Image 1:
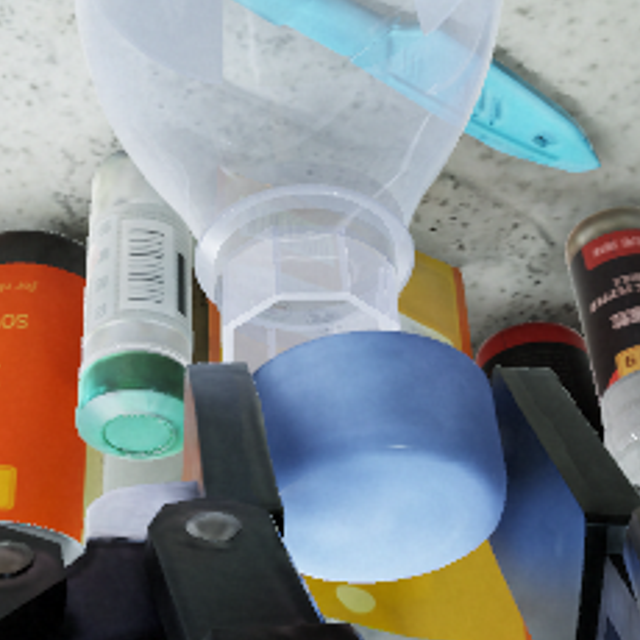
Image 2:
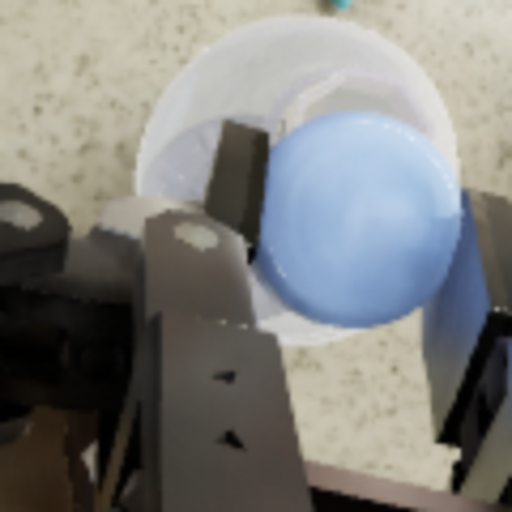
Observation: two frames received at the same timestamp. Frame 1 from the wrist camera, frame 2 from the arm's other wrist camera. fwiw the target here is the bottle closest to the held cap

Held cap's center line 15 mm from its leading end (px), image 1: [375, 518]
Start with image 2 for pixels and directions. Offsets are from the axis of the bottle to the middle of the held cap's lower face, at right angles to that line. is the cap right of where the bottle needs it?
no
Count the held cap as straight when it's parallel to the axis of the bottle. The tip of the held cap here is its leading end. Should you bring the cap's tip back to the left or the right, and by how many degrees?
The left, 2°
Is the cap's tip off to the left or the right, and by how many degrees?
The right, 2°
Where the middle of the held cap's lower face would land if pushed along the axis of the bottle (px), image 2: [321, 229]
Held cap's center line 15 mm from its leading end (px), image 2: [359, 218]
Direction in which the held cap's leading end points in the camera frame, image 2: [-0.18, 0.19, 0.97]
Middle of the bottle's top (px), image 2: [363, 140]
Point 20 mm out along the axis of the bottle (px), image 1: [318, 470]
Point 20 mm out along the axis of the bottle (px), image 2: [387, 123]
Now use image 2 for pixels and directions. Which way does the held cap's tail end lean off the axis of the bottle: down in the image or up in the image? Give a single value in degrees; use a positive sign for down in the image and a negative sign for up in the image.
+1
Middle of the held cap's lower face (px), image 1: [360, 411]
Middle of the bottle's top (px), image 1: [309, 348]
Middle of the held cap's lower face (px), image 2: [343, 222]
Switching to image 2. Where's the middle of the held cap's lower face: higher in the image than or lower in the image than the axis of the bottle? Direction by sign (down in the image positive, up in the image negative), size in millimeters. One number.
+16
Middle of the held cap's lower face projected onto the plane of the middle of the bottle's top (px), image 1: [346, 272]
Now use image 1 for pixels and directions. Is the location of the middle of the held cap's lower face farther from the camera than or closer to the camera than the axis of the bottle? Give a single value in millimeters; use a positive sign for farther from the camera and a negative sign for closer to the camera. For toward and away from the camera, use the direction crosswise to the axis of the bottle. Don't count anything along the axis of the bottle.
-16
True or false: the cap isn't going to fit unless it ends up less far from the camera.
False
